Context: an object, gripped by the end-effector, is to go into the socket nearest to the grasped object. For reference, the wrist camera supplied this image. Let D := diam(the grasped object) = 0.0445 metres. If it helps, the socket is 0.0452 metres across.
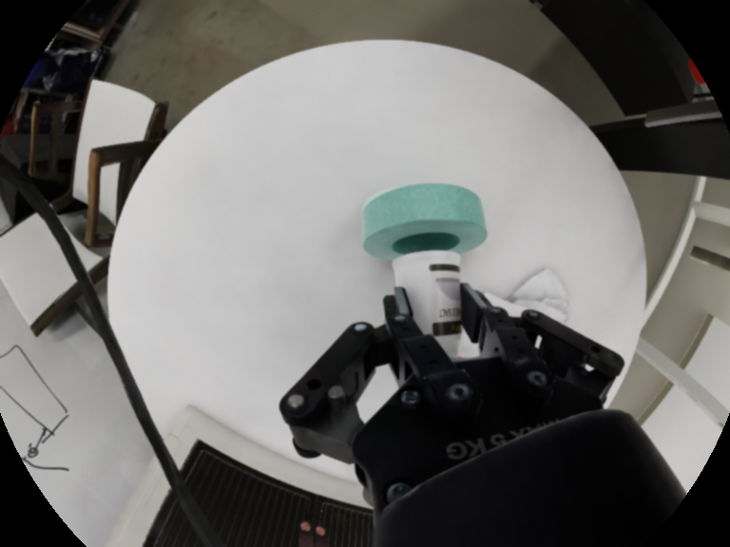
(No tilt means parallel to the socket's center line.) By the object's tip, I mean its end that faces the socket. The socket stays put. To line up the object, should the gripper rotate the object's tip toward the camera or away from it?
Rotate the tip 2° away from the camera.

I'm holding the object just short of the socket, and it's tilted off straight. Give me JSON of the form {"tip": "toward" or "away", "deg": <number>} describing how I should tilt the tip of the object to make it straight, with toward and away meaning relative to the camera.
{"tip": "away", "deg": 2}

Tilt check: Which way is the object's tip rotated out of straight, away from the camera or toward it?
The tip is rotated 2° toward the camera.
